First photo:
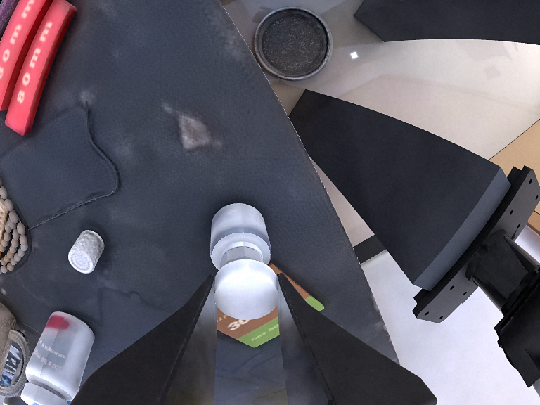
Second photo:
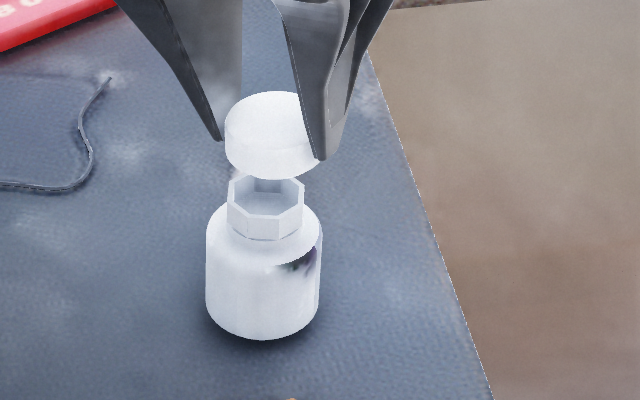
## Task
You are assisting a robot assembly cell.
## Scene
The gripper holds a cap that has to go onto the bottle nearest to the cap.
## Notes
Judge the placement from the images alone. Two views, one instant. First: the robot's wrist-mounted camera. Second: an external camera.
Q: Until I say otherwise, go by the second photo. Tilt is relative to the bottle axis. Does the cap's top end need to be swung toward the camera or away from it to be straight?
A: The top end needs to be swung toward the camera.

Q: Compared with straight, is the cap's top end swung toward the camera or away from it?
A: The top end is swung away from the camera.

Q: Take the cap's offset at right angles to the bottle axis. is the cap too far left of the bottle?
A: no

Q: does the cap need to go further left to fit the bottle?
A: yes

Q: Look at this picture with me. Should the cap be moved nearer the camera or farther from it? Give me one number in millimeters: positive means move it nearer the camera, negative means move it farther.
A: +4.6 mm

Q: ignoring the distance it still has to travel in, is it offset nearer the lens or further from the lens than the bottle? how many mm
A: further from the lens, 4.6 mm

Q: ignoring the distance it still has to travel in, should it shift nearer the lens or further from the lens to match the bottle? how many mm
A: nearer the lens, 4.6 mm

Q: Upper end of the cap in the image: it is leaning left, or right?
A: left

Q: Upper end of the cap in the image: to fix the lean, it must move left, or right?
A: right
